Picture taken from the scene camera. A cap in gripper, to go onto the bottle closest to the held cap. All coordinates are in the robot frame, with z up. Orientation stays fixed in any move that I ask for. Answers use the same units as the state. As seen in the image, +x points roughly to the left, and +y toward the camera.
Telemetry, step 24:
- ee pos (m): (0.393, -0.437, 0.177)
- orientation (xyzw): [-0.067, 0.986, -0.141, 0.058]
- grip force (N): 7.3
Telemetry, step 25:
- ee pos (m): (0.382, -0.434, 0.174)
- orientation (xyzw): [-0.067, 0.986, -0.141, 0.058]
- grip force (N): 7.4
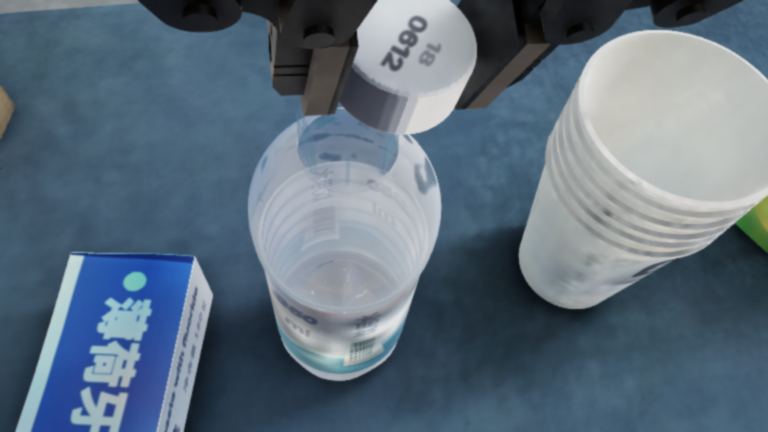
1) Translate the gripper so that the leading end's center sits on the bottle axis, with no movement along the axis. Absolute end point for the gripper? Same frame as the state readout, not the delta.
(0.392, -0.430, 0.174)
